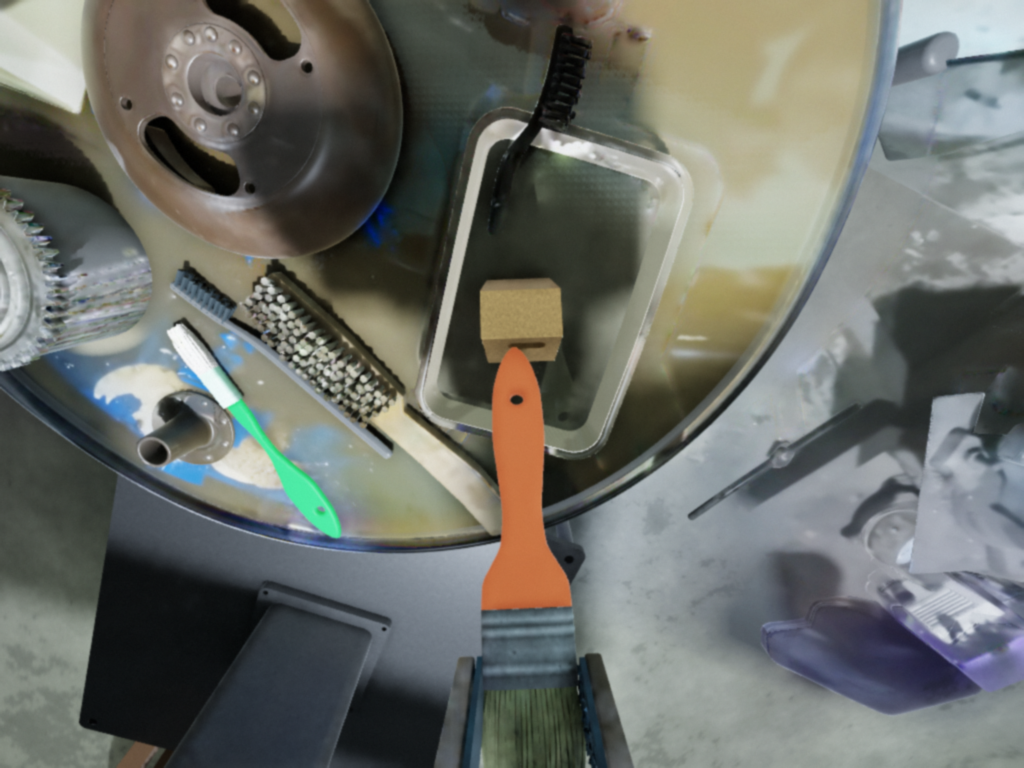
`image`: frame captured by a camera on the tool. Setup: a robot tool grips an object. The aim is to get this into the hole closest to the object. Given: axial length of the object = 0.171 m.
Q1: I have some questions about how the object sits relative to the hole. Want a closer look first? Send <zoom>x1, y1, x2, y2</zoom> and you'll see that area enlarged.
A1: <zoom>440, 330, 580, 470</zoom>
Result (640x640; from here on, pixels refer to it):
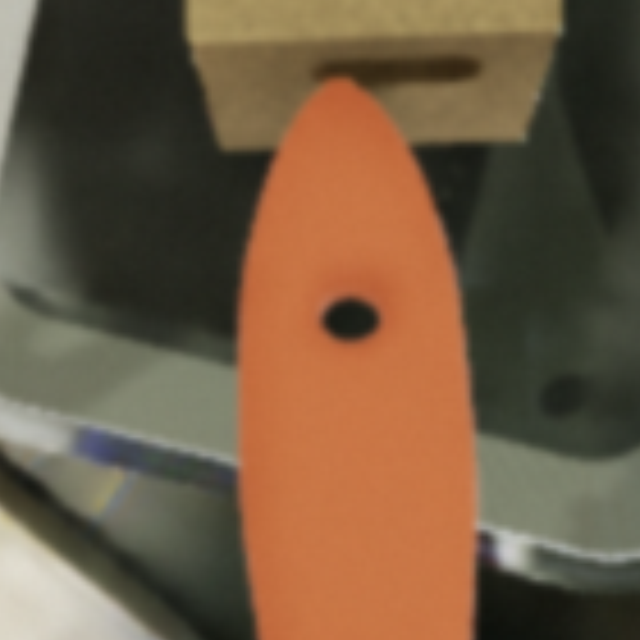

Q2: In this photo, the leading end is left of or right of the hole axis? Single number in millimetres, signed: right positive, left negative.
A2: -6.1

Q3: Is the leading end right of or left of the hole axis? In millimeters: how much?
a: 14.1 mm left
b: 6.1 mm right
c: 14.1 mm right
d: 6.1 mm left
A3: d

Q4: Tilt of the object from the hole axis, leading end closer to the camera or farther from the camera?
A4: Farther

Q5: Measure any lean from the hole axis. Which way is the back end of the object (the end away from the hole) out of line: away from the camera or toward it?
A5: Toward it

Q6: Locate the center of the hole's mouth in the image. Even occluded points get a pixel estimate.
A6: (397, 71)

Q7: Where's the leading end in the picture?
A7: (339, 87)

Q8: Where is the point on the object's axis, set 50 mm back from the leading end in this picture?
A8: (361, 554)

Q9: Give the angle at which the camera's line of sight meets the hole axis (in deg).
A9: 74°

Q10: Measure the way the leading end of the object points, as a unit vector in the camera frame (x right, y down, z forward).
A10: [-0.04, -0.93, 0.37]

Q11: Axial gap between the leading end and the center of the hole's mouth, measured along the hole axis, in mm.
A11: 1.4 mm

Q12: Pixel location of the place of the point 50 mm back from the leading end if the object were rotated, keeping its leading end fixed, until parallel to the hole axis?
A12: (356, 567)

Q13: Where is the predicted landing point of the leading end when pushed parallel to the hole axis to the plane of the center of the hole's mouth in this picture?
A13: (338, 74)

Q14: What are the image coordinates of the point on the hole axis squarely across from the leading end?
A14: (397, 84)
